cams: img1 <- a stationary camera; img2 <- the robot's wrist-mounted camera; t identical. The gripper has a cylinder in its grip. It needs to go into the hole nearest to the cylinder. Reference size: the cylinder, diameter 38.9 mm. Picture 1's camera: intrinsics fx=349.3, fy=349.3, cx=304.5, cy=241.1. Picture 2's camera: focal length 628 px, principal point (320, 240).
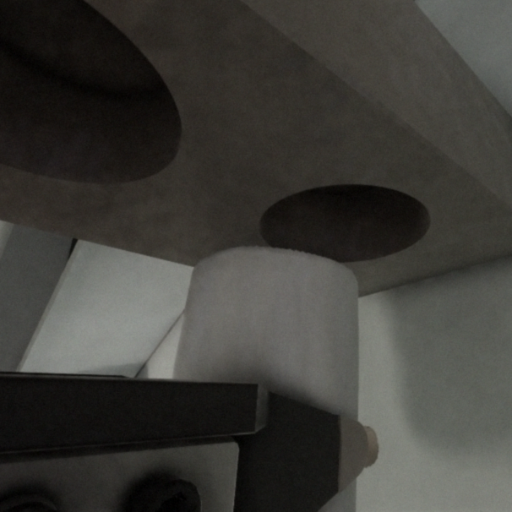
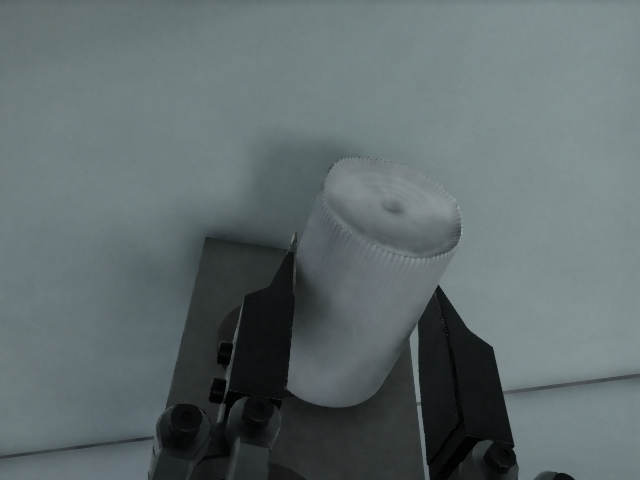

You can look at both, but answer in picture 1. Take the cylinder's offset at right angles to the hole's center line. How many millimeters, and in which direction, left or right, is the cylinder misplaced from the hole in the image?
15.6 mm, left
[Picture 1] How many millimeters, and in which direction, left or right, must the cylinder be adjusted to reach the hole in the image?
15.6 mm, right
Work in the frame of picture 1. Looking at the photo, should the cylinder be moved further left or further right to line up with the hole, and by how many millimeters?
Further right, 15.6 mm
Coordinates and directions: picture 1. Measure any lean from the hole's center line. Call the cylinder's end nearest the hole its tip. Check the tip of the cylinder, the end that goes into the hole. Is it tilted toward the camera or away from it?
Toward the camera
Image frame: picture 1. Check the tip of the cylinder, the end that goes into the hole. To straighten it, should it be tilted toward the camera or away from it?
Away from it
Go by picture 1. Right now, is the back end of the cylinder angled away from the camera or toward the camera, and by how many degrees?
Away from the camera, 2 degrees
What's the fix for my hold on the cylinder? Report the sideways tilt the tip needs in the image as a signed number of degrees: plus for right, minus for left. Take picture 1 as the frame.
-3°
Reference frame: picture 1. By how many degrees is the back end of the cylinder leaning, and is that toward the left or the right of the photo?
3°, toward the left.
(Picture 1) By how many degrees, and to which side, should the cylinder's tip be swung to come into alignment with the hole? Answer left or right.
3 degrees, left
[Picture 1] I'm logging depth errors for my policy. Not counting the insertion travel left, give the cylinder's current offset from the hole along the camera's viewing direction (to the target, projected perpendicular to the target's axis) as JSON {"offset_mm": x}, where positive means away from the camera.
{"offset_mm": 5.5}
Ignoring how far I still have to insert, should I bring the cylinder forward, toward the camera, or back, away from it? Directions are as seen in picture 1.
I should bring it forward.
